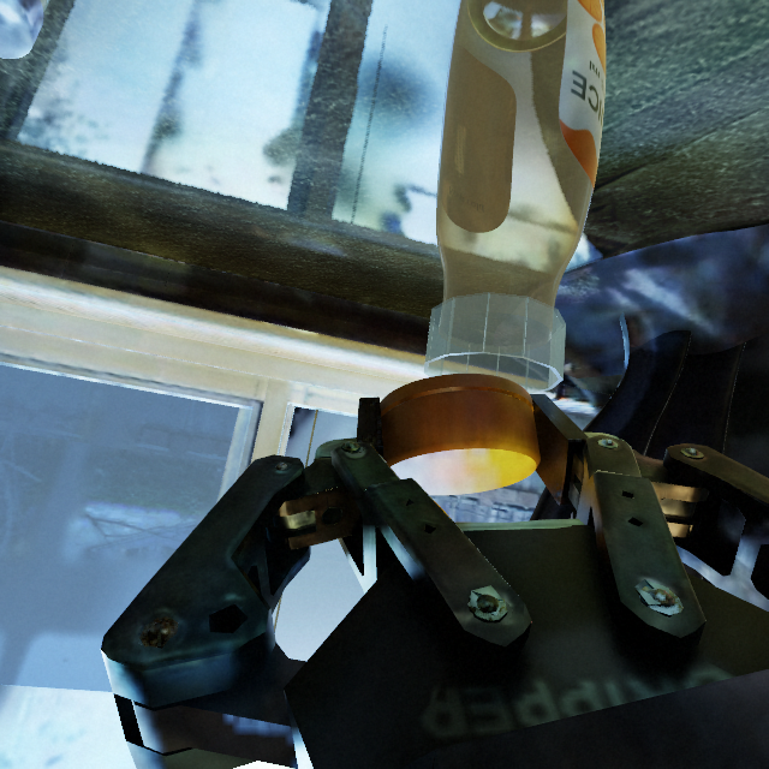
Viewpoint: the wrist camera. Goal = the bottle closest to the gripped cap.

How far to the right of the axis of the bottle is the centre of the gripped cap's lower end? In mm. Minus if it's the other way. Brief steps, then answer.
Leading end at [451, 409], bottle at [490, 376]
Gap along the axis ≈ 13.3 mm
Pushed straight on, it lands at [455, 373]
Its miss has a component of 34.3 px to the left
Scale that way ≈ 2.86 px/mm
Offset = 34.3 / 2.86 = 12.0 mm
=> -12.0
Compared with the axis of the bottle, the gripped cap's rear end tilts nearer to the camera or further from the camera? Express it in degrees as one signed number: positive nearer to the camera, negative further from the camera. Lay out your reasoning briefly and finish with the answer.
If it were straight, the gripped cap would be seen about 77° from end-on
It's seen about 65° from end-on
Its rear end leans 77 - 65 = 12° nearer to the camera, so its leading end points further from the camera
=> 12
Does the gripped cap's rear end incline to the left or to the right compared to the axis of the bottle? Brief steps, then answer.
Leading end at [451, 409]
20 mm back along its center line: [457, 464]
If it were straight, that would be at [445, 466]
The difference has a component of 12.0 px to the right
At about 3.02 px/mm, that's 12.0 / 3.02 = 4.0 mm
Its rear end leans asin(4.0 / 20) = 12° that way, so its leading end points to the left
=> right
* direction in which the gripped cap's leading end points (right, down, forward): [-0.03, -0.87, 0.49]
